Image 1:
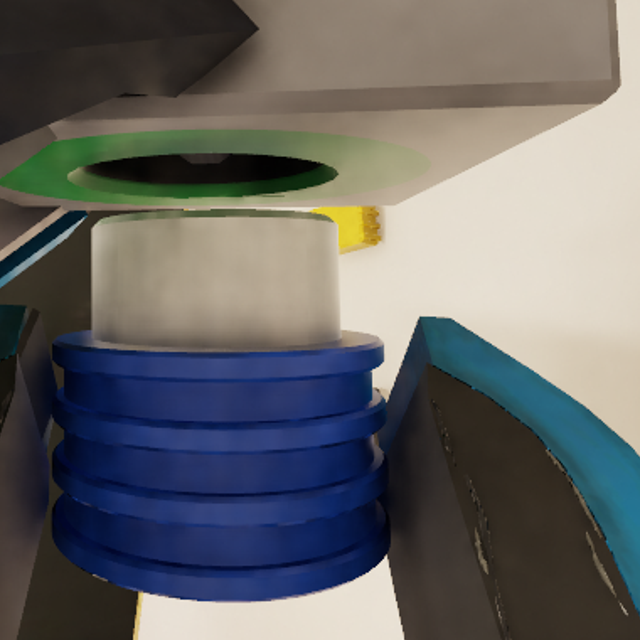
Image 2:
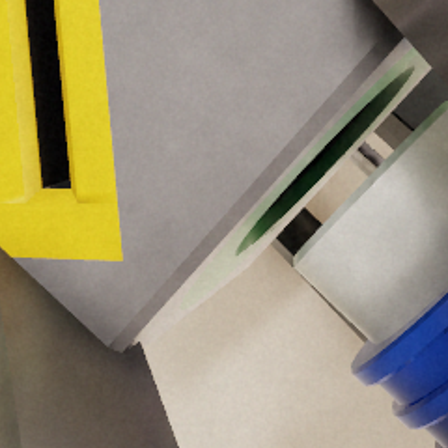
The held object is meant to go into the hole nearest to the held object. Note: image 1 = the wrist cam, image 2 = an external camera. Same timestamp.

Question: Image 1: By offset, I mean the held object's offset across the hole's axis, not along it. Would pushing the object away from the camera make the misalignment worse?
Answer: No

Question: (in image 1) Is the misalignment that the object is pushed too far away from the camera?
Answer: No

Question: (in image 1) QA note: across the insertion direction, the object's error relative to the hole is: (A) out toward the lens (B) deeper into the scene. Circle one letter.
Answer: A

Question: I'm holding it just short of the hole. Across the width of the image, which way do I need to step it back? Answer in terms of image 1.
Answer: To the left.

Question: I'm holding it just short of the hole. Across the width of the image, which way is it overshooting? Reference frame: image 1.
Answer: To the right.

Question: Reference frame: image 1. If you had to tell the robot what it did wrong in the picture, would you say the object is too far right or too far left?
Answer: I'd say it's too far right.
